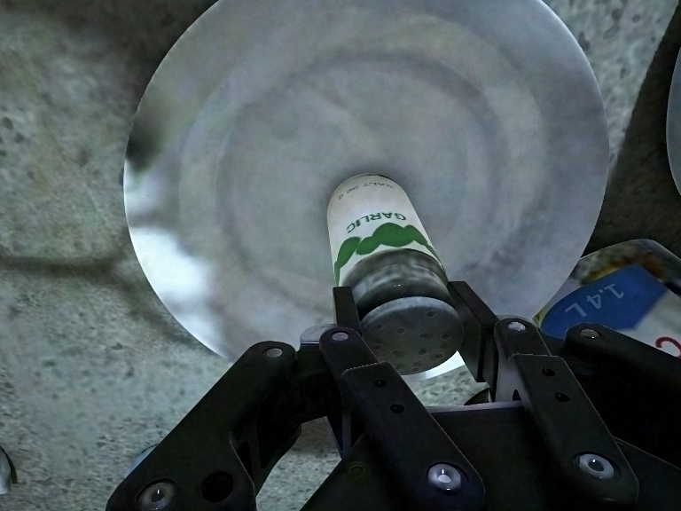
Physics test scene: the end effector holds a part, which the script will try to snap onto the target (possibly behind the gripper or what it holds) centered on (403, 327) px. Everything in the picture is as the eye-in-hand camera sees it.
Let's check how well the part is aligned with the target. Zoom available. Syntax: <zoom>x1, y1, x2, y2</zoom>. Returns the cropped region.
<zoom>320, 170, 540, 390</zoom>
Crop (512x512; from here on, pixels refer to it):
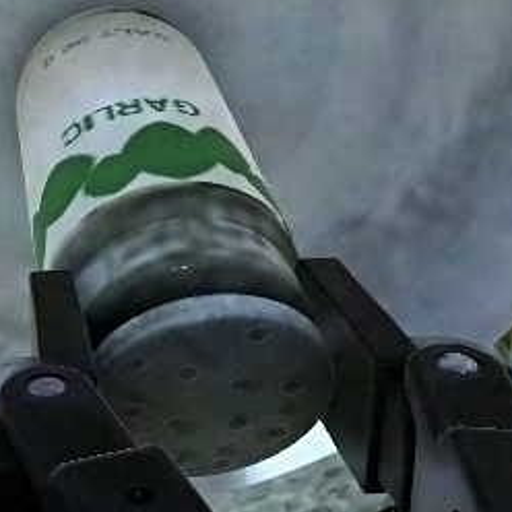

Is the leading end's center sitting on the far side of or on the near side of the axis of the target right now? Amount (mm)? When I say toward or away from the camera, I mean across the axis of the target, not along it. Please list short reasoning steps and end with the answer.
Leading end at (202, 379), target at (194, 366)
Gap along the axis ≈ 5.1 mm
Pushed straight on, it lands at (195, 356)
Its miss has a component of 9.2 px to the near side
Scale that way ≈ 4.65 px/mm
Offset = 9.2 / 4.65 = 2.0 mm
Final answer: 2.0 mm to the near side

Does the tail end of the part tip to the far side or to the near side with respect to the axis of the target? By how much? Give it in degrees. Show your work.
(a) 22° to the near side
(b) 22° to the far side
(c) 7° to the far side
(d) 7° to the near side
If it were straight, the part would be seen about 45° from end-on
It's seen about 52° from end-on
Its tail end leans 52 - 45 = 7° to the far side, so its leading end points to the near side
Final answer: c
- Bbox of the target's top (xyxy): [67, 263, 321, 457]
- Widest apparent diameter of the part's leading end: 254 px
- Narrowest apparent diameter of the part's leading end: 158 px
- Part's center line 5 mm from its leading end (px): (208, 405)
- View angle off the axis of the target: 44°
